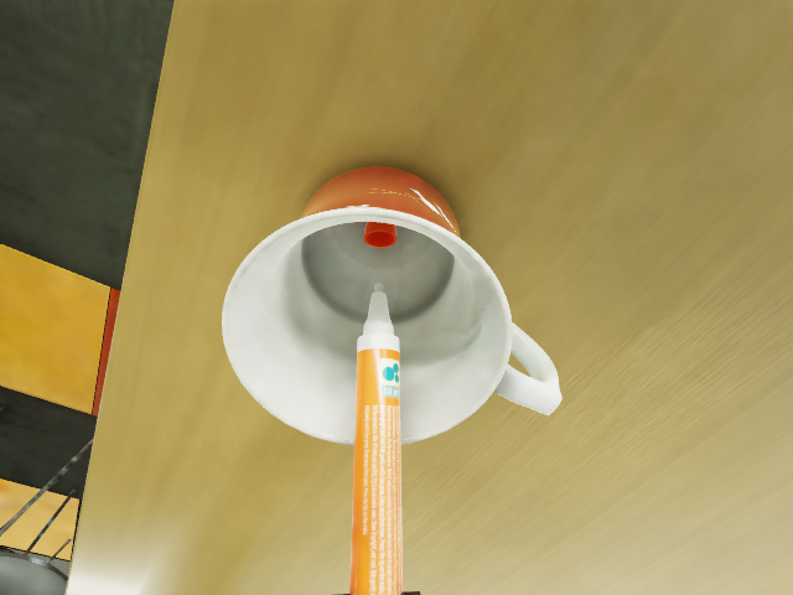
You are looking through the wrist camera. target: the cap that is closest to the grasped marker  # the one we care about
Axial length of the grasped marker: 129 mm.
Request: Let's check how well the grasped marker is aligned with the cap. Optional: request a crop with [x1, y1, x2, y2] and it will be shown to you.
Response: [300, 180, 480, 360]
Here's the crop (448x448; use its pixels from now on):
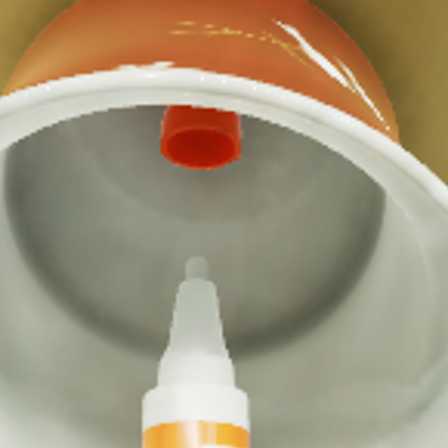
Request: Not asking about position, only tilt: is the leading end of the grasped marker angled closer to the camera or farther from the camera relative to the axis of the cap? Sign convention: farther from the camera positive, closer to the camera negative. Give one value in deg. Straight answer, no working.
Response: 2
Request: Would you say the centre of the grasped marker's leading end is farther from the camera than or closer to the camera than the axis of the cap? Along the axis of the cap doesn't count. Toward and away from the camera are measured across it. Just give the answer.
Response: Closer
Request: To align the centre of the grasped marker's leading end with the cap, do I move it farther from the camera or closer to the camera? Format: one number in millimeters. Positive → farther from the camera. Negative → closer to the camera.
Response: 2
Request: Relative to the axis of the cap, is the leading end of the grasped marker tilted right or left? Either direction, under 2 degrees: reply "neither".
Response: neither
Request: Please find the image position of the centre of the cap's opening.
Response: (201, 148)
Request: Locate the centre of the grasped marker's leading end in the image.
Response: (197, 259)
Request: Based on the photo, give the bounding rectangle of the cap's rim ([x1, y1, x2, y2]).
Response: [166, 128, 235, 165]
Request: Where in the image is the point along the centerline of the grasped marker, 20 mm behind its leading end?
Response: (196, 370)
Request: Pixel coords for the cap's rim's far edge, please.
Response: (200, 165)
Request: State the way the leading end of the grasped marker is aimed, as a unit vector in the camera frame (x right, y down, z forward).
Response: [-0.01, -0.92, 0.40]
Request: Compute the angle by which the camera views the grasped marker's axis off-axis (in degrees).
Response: 64
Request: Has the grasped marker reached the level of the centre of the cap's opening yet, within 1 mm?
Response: No
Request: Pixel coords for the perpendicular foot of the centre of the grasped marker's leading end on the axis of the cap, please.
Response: (198, 264)
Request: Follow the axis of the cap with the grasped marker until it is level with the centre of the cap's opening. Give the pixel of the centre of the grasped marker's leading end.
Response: (199, 141)
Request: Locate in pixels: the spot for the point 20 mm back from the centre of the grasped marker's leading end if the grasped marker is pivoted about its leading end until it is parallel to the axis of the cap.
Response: (195, 371)
